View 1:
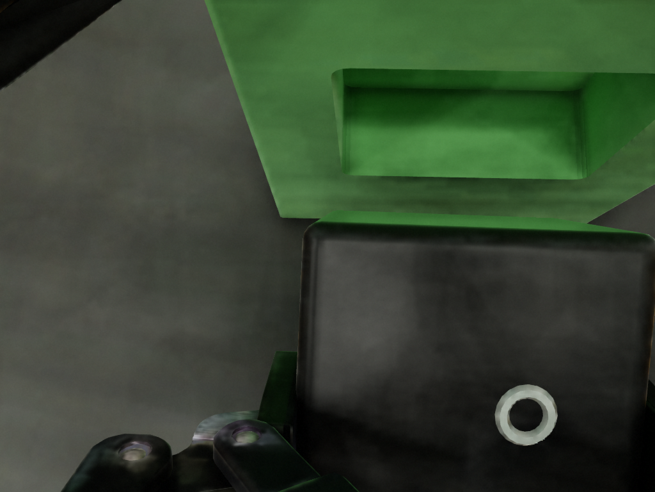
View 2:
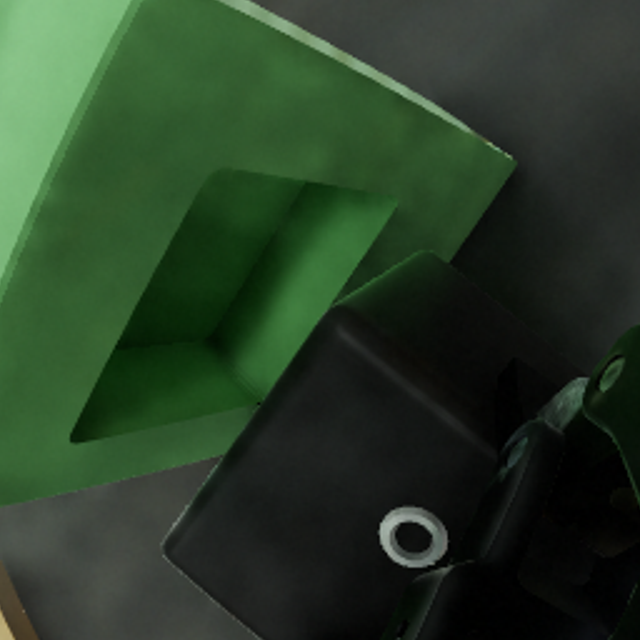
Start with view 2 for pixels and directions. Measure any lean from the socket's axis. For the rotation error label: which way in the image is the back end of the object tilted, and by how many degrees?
Right, 7°

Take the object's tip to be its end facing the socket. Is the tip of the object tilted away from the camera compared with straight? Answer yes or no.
no

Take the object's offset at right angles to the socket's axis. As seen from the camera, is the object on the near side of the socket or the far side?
far
